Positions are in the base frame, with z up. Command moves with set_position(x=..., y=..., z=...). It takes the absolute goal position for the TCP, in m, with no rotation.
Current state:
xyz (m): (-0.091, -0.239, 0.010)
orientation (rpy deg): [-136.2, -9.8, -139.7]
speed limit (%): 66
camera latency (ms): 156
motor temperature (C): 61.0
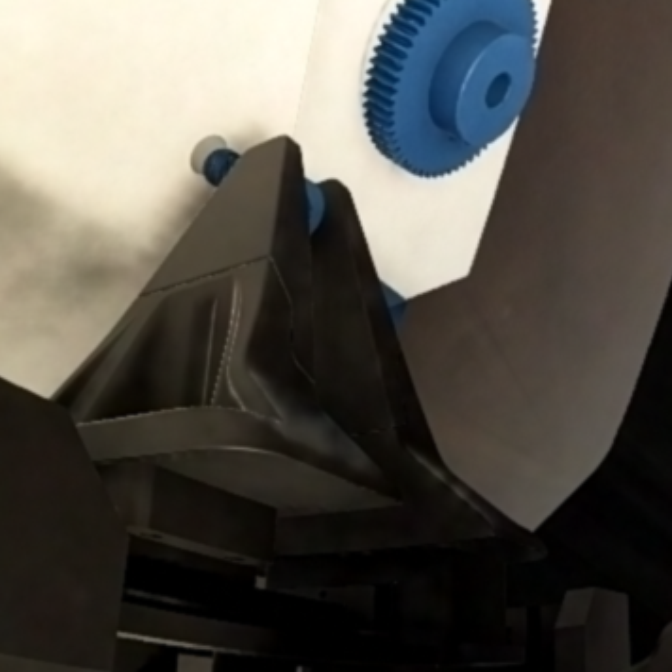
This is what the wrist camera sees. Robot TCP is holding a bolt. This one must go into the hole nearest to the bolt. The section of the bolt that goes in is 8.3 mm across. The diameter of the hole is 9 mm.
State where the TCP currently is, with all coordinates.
(-0.091, -0.239, 0.010)

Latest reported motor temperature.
61.0 C
